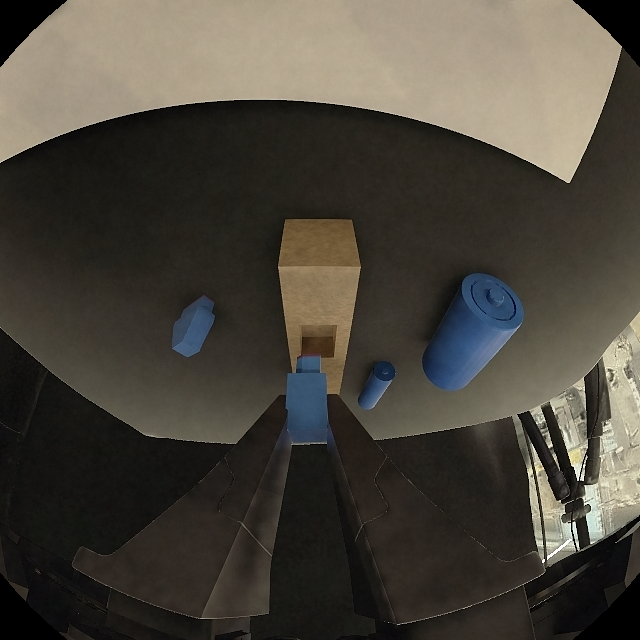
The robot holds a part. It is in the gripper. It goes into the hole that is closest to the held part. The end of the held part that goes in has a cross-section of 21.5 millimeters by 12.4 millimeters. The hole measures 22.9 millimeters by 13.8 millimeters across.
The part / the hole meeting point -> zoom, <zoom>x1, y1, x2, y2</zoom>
<zoom>190, 280, 400, 490</zoom>
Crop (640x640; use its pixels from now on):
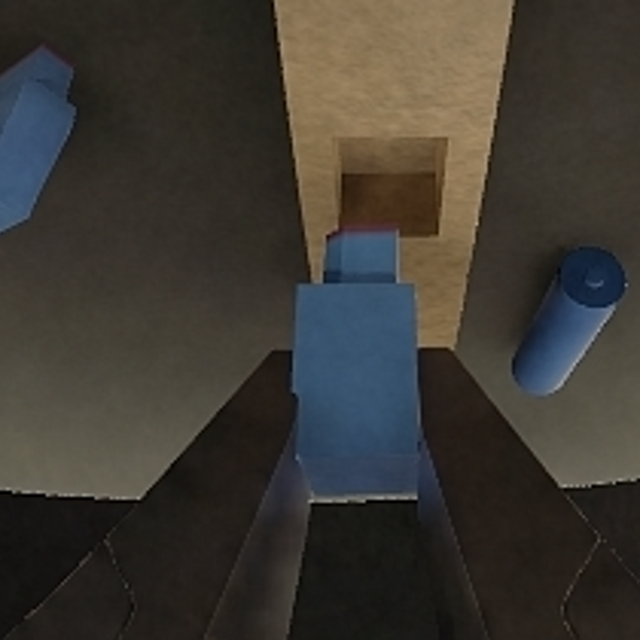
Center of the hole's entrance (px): (389, 191)
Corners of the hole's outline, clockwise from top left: (330, 136), (449, 136), (438, 236), (338, 237)
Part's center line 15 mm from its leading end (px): (363, 375)
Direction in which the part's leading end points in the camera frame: [-0.01, -0.81, 0.58]
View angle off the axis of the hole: 56°
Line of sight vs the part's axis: 63°

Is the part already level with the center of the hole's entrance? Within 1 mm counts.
No
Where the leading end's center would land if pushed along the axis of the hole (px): (365, 188)

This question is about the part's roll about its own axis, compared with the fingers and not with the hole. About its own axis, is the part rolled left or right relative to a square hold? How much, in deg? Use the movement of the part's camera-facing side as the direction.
2° left

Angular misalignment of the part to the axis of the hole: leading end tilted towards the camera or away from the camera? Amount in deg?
3° towards

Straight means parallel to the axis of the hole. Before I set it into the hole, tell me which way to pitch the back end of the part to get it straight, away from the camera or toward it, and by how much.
Toward the camera by 3°

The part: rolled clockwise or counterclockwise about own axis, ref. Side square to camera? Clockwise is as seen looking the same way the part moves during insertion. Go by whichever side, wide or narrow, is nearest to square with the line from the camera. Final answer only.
Counterclockwise

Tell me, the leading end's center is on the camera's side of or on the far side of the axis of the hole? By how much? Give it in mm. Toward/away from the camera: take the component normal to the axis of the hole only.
0.6 mm to the camera's side

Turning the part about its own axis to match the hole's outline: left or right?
Right
